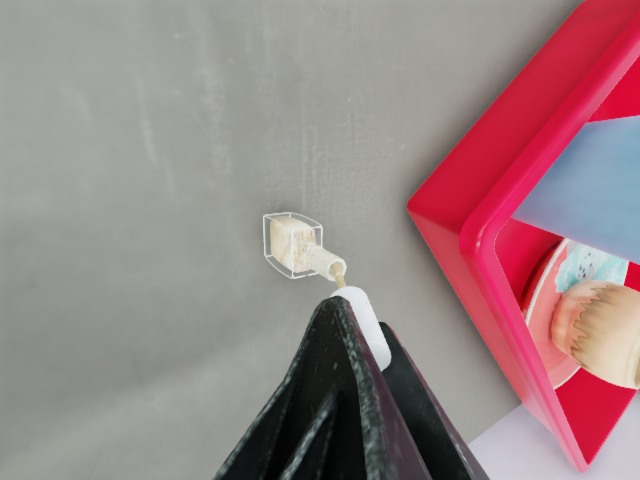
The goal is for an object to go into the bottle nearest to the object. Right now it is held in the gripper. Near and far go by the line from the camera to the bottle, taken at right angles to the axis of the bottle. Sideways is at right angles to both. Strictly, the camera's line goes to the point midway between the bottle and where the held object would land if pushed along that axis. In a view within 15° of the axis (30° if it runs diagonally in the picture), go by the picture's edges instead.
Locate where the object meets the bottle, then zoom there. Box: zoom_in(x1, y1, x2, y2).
zoom_in(290, 230, 390, 330)
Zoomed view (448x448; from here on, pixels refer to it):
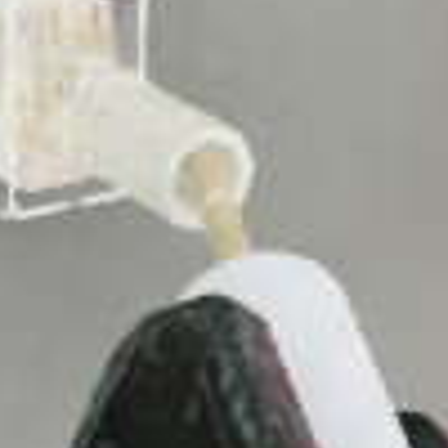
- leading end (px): (201, 154)
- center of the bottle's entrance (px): (207, 178)
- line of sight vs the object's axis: 33°
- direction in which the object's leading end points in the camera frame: [-0.13, -0.46, 0.88]
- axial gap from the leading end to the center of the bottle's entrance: 0.4 cm
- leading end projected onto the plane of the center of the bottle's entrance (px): (178, 141)

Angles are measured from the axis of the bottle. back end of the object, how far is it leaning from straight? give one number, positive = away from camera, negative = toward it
-13°

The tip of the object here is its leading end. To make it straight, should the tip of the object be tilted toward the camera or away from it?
The tip should be tilted 13° toward the camera.

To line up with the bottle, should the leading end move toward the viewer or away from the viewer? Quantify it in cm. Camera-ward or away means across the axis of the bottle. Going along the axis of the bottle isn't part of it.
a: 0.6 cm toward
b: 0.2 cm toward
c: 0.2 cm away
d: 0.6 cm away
d

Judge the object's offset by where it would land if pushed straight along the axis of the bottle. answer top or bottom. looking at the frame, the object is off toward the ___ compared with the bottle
top

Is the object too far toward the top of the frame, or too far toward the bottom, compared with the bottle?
Too far toward the top

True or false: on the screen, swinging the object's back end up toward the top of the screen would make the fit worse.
False

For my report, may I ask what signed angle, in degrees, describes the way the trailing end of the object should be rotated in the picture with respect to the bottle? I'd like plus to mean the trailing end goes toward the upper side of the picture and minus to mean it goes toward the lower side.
+21°
